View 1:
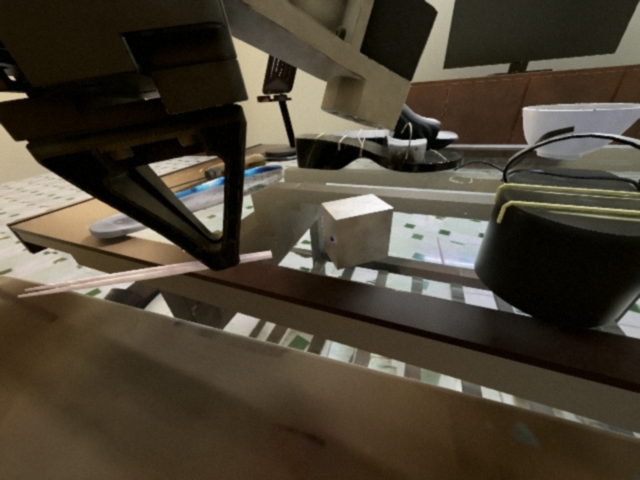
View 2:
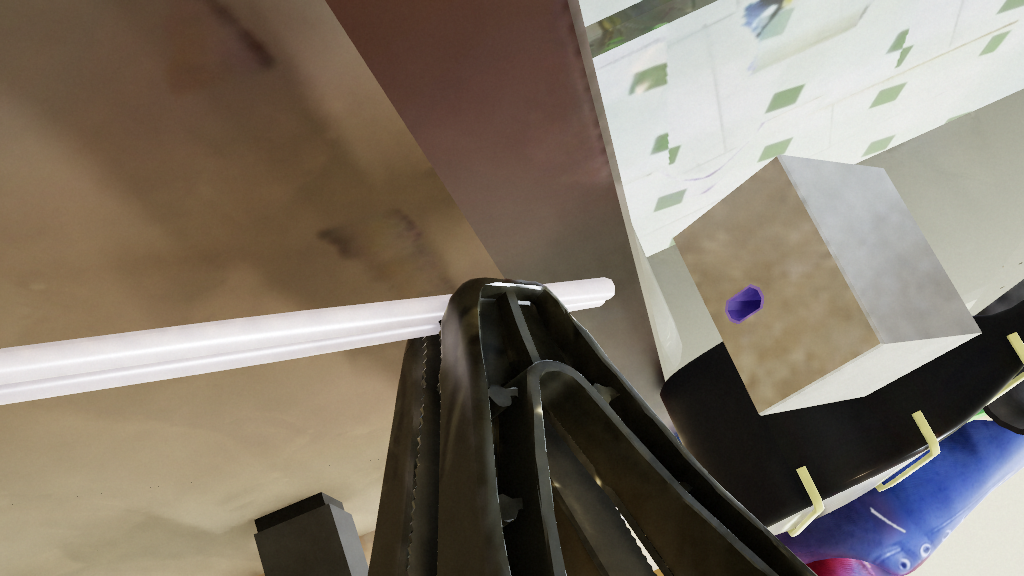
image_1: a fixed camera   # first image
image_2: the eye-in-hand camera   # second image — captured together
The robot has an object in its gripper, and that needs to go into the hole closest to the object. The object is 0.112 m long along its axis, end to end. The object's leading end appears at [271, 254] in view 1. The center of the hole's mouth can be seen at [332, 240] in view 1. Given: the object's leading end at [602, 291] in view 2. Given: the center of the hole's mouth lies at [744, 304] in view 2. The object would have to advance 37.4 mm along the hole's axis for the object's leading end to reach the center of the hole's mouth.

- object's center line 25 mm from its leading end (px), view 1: [226, 261]
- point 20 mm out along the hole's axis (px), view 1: [300, 247]
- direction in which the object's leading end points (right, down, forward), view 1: [0.95, -0.14, 0.28]
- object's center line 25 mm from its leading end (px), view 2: [474, 309]
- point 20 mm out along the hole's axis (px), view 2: [670, 307]
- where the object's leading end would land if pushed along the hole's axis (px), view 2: [751, 287]
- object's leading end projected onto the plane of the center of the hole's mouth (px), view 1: [331, 240]
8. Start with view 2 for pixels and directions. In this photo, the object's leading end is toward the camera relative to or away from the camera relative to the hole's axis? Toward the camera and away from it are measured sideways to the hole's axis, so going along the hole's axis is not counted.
toward
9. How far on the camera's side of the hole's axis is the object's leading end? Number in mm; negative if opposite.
+1.6
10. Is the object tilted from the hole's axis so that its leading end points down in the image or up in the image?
up
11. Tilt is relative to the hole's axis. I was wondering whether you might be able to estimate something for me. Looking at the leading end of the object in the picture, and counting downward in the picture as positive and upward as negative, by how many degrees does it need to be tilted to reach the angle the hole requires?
+4°
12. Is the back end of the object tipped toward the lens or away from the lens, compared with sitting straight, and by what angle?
Toward the lens, 2°
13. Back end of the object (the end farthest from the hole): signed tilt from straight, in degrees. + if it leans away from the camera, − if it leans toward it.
-2°
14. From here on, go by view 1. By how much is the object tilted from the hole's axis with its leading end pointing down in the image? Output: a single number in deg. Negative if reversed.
+4
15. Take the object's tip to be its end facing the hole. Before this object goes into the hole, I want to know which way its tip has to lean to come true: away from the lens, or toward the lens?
Toward the lens
